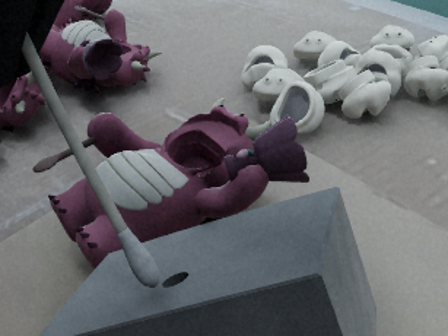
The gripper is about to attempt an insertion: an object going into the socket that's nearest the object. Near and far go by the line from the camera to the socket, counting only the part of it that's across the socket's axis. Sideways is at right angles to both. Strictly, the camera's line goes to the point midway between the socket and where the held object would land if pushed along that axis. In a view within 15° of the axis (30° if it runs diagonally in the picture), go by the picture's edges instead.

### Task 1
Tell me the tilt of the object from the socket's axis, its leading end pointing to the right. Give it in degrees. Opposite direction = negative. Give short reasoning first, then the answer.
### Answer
Leading end at (155, 286)
50 mm back along its center line: (36, 67)
If it were straight, that would be at (59, 56)
The difference has a component of 25.3 px to the left
At about 5.37 px/mm, that's 25.3 / 5.37 = 4.7 mm
Its tail end leans asin(4.7 / 50) = 5° that way, so its leading end points to the right
So: 5
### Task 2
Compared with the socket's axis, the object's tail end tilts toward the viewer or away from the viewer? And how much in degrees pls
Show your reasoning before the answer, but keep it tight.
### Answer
If it were straight, the object would be seen about 71° from end-on
It's seen about 68° from end-on
Its tail end leans 71 - 68 = 3° toward the viewer, so its leading end points away from the viewer
So: toward, 3°
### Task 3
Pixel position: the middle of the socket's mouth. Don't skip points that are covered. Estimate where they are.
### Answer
(175, 279)
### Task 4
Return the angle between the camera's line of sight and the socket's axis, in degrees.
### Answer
70°
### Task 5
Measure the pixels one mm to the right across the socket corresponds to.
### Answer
4.7
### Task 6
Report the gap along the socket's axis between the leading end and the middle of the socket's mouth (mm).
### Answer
1.2 mm
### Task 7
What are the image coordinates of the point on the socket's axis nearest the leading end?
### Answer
(173, 274)
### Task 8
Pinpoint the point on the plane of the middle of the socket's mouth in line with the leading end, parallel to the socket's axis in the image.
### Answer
(157, 291)
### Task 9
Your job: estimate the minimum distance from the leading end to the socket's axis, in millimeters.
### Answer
4.7 mm
